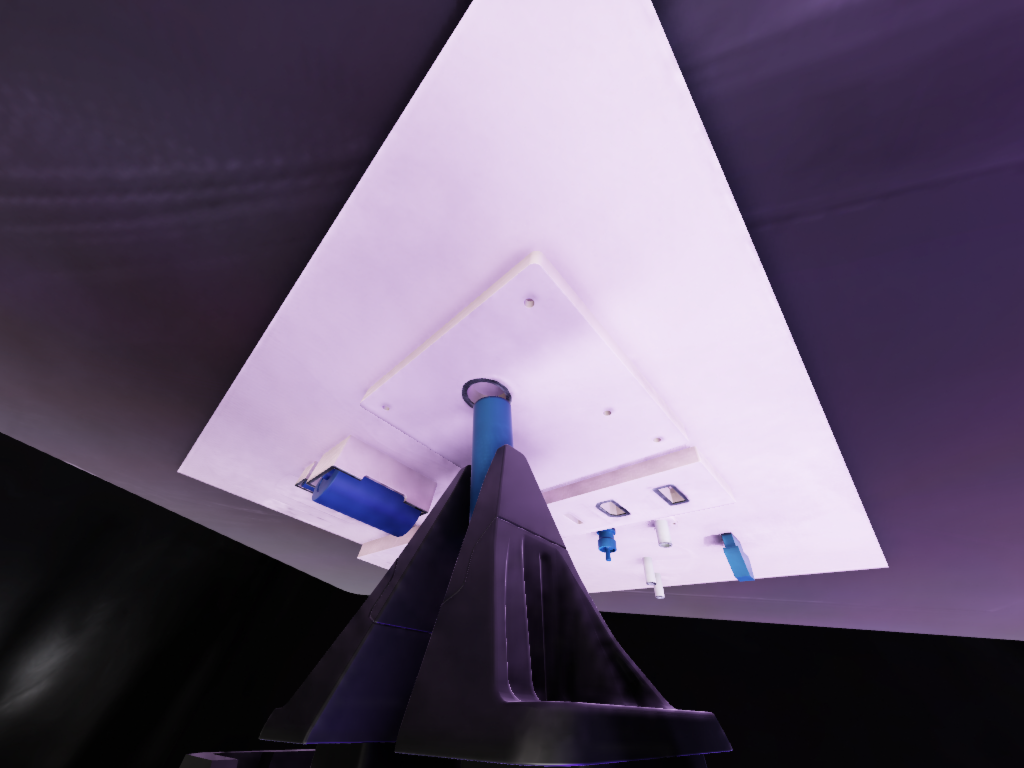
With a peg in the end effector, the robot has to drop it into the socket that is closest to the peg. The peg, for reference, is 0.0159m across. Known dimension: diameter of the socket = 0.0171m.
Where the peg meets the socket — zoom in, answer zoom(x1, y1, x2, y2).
zoom(440, 350, 550, 460)
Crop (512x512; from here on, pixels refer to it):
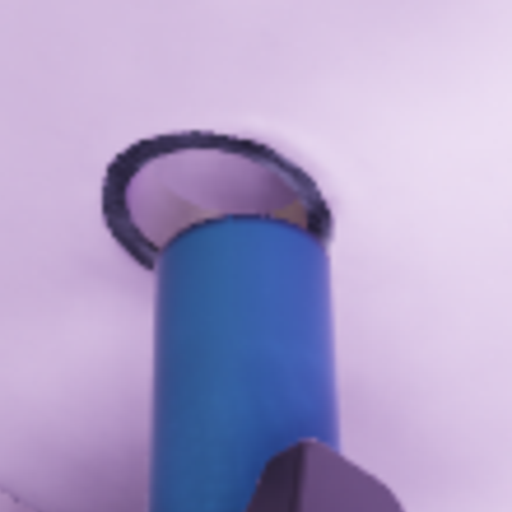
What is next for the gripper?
Swing the peg's tail end 10° left, pivoting on its leading end. Move the peg 0.003 m left. Then guide it straight in.
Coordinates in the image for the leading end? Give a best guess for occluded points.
(243, 266)
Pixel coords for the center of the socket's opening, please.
(216, 216)
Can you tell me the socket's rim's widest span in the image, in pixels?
185
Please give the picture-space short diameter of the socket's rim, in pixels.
123
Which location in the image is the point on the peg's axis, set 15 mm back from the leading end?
(245, 407)
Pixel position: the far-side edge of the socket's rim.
(203, 274)
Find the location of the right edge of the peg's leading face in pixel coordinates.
(329, 273)
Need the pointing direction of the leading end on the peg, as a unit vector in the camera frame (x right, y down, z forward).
[-0.05, -0.74, 0.67]
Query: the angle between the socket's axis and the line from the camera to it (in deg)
48
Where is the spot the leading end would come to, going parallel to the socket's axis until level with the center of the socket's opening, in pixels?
(252, 223)
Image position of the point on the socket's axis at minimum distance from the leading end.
(205, 259)
